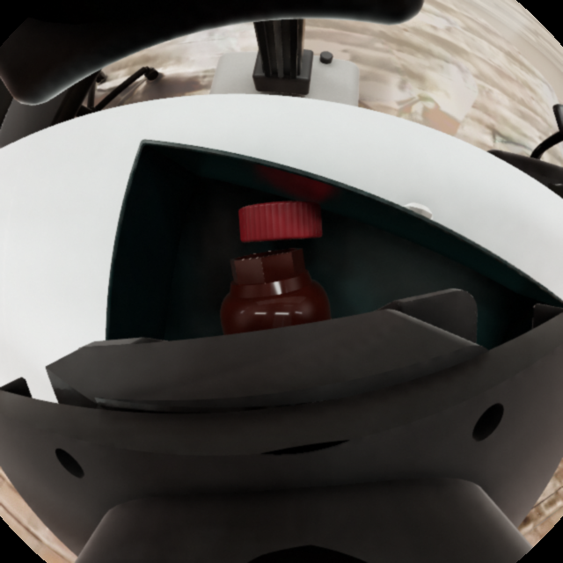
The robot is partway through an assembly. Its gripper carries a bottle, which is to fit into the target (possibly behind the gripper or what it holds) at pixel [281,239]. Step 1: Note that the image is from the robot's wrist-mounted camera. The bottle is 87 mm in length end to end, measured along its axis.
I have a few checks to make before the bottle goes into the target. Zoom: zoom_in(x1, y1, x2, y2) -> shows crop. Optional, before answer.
zoom_in(170, 200, 350, 380)
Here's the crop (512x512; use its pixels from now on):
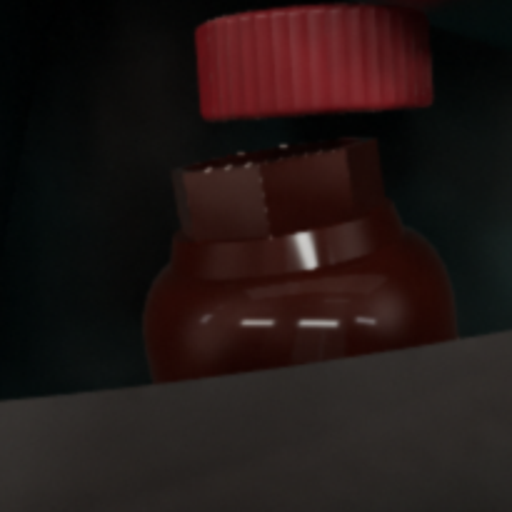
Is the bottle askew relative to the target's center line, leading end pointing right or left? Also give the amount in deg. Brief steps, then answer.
Leading end at (271, 153)
20 mm back along its center line: (293, 292)
If it were straight, that would be at (282, 293)
The difference has a component of 11.9 px right
At about 7.01 px/mm, that's 11.9 / 7.01 = 1.7 mm
Its tail end leans asin(1.7 / 20) = 5° that way, so its leading end points left
Answer: left, 5°
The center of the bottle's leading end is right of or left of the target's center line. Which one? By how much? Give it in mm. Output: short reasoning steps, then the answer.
Leading end at (271, 153), target at (317, 112)
Gap along the axis ≈ 5.0 mm
Pushed straight in, it lands at (269, 116)
Its miss has a component of 48.6 px left
Scale that way ≈ 7.0 px/mm
Offset = 48.6 / 7.0 = 6.9 mm
Answer: left, 6.9 mm
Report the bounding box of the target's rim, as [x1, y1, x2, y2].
[216, 107, 419, 120]
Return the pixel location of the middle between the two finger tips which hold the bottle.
(323, 445)
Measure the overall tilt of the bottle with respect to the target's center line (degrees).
5°
